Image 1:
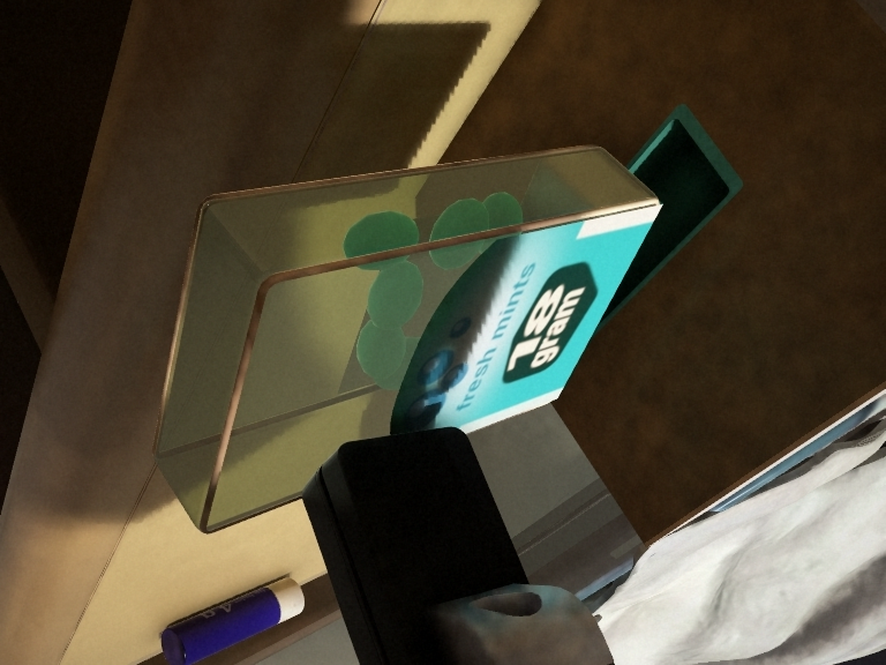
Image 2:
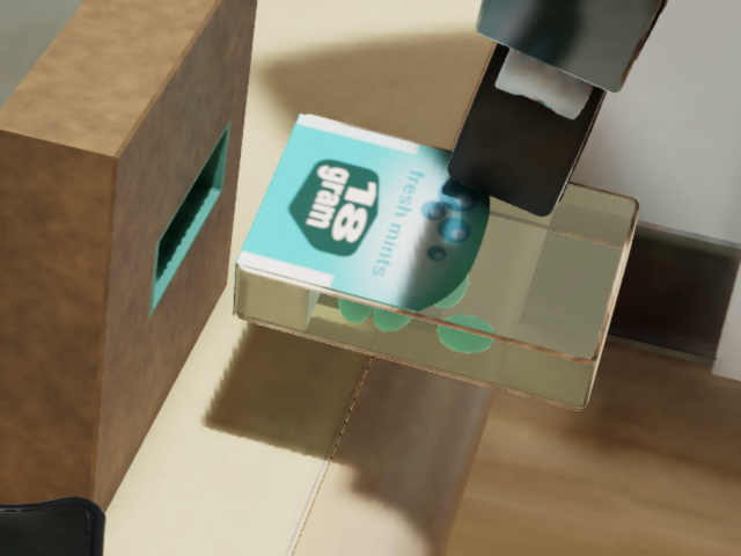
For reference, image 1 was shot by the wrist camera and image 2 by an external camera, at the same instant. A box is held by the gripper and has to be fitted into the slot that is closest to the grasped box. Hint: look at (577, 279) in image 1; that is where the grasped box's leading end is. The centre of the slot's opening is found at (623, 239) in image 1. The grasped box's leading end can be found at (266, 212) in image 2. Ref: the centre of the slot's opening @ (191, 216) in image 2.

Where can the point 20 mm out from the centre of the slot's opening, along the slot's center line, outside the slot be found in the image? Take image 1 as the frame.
(544, 260)
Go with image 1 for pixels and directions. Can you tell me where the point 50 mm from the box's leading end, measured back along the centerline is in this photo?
(325, 350)
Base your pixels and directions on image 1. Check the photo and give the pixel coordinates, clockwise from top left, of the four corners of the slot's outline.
(675, 115), (733, 189), (578, 344), (534, 280)
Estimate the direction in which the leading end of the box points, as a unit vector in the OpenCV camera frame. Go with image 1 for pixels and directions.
[0.74, -0.22, 0.64]
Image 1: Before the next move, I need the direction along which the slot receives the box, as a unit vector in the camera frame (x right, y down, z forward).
[0.74, -0.23, 0.63]
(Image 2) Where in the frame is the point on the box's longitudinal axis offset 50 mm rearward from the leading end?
(519, 276)
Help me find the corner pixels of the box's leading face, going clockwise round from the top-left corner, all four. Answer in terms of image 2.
(300, 110), (297, 162), (231, 318), (233, 268)
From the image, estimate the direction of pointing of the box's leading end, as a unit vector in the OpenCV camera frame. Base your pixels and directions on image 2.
[-0.96, -0.25, 0.13]
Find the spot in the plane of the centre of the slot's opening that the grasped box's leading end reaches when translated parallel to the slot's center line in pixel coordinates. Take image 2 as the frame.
(194, 195)
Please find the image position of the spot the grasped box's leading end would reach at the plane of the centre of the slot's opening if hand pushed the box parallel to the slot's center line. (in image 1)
(632, 262)
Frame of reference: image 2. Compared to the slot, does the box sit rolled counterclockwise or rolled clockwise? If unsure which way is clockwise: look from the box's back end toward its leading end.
Counterclockwise
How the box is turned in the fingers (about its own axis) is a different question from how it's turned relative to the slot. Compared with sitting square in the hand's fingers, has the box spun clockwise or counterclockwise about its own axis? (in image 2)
Counterclockwise
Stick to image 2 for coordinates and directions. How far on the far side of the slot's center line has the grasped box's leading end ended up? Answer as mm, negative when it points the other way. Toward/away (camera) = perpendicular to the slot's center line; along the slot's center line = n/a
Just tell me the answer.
-1.2
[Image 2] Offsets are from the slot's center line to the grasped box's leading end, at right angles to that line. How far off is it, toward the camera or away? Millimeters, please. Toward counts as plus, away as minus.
+1.2 mm
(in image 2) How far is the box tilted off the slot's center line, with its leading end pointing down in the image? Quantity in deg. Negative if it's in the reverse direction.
-1
